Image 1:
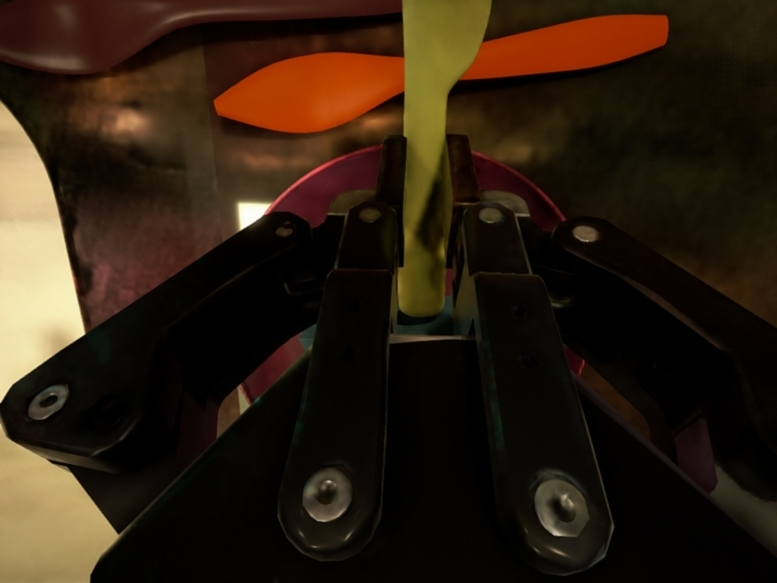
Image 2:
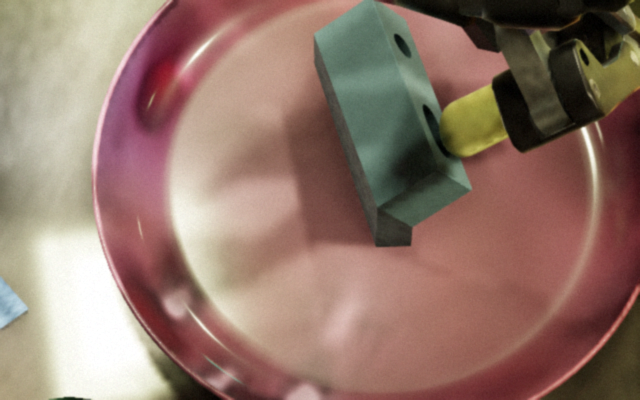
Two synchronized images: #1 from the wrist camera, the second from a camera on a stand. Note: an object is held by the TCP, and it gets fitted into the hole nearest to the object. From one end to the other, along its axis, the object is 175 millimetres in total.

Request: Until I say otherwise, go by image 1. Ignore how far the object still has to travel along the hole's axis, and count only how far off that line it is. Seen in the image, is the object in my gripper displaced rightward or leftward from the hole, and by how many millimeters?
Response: Rightward, 3.6 mm
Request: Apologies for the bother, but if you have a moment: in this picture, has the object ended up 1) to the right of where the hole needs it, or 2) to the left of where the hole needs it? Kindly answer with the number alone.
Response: 1
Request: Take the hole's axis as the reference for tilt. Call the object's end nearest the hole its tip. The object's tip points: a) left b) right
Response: a
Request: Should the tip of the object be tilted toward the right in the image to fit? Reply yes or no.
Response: yes
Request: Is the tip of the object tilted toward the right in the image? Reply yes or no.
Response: no
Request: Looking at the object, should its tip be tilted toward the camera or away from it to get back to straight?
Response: away
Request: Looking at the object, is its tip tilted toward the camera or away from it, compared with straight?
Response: toward
